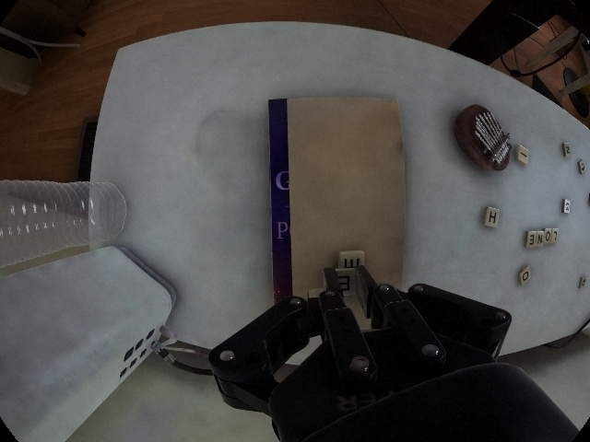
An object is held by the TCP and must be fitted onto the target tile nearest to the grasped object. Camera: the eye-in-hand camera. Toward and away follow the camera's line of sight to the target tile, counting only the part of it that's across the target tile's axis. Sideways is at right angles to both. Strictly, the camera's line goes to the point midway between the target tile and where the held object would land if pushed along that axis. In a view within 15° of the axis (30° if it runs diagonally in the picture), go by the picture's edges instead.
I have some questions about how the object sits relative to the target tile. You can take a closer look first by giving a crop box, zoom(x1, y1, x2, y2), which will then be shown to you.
zoom(290, 210, 390, 310)
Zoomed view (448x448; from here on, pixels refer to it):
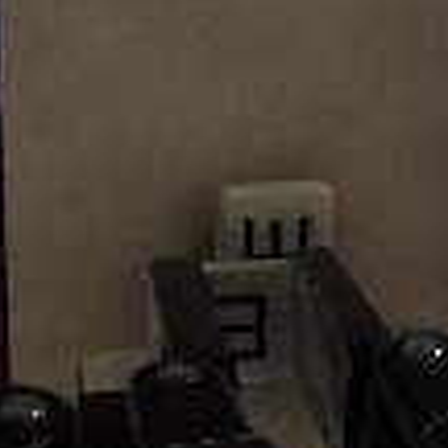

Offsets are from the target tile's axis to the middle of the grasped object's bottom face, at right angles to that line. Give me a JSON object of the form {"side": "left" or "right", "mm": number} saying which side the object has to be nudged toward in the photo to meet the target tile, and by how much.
{"side": "right", "mm": 11.0}

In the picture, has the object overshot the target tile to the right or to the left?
It has overshot to the left.

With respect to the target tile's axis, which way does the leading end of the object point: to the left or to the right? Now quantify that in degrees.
Unclear from this view: probably between 20° left and 8° right. A closer look or another angle would help.

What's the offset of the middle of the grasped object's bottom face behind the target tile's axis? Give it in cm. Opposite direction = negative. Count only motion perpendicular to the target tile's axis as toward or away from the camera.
0.57

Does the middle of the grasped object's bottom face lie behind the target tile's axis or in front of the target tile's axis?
behind
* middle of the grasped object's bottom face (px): [236, 317]
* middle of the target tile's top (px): [275, 242]
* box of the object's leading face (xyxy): [176, 256, 295, 375]
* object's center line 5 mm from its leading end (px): [241, 327]
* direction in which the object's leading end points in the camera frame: [0.01, -0.08, 1.00]
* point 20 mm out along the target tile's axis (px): [295, 277]
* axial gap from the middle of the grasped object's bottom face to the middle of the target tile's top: 0.94 cm
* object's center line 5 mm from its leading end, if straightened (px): [239, 327]
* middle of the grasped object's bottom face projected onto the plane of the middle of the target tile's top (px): [229, 299]
